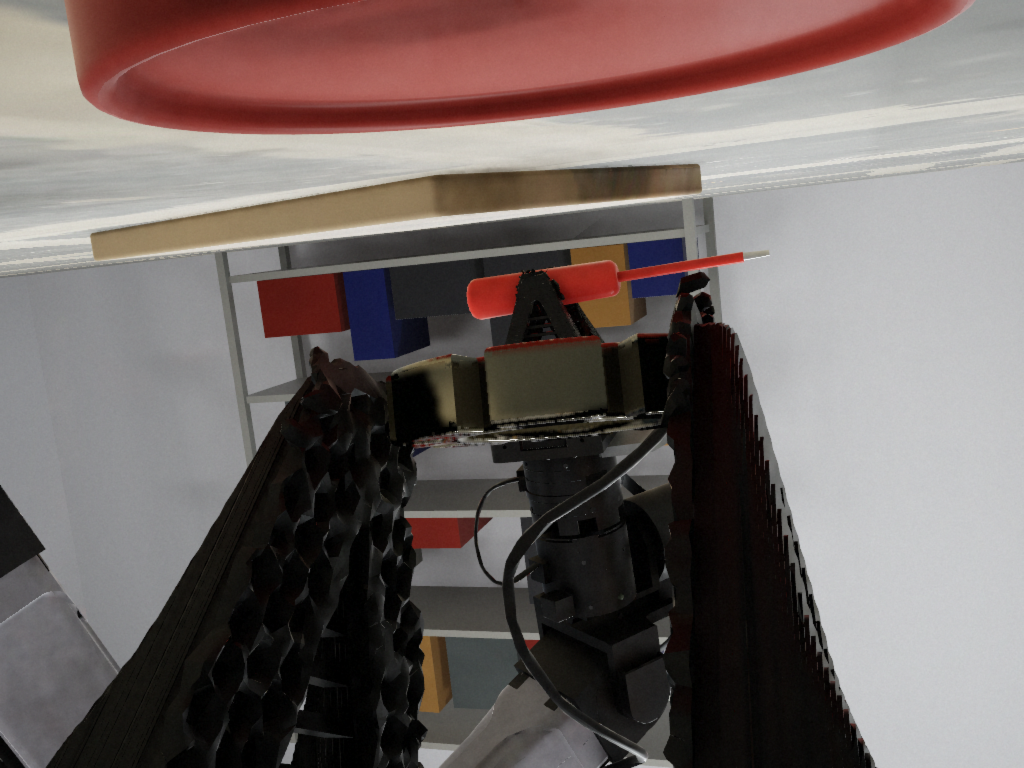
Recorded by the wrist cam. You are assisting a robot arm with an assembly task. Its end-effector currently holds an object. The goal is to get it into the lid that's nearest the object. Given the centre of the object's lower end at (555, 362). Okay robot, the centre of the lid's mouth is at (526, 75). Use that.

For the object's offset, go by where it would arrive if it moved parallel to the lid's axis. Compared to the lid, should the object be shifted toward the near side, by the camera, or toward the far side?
Toward the far side, 6 mm.
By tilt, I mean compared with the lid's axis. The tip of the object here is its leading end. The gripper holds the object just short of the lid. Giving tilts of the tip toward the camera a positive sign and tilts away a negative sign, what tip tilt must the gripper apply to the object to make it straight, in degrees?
+15°
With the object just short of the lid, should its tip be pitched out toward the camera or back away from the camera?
Out toward the camera
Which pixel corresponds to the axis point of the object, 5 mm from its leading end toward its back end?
(560, 408)
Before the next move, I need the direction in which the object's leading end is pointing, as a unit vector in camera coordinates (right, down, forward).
[-0.09, -0.99, 0.11]
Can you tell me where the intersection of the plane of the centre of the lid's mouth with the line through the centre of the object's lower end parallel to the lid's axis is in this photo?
(525, 65)
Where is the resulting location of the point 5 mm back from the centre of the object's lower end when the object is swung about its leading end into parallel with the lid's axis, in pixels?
(560, 407)
